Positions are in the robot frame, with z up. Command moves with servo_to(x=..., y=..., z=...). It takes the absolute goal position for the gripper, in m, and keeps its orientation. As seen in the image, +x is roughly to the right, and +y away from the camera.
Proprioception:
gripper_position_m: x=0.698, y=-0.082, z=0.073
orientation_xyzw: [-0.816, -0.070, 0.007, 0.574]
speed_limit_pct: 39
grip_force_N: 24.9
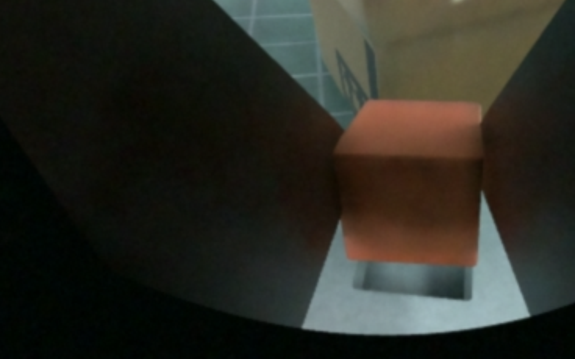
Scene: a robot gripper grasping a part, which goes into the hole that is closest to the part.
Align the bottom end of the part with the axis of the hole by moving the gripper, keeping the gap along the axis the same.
servo_to(x=0.698, y=-0.082, z=0.073)
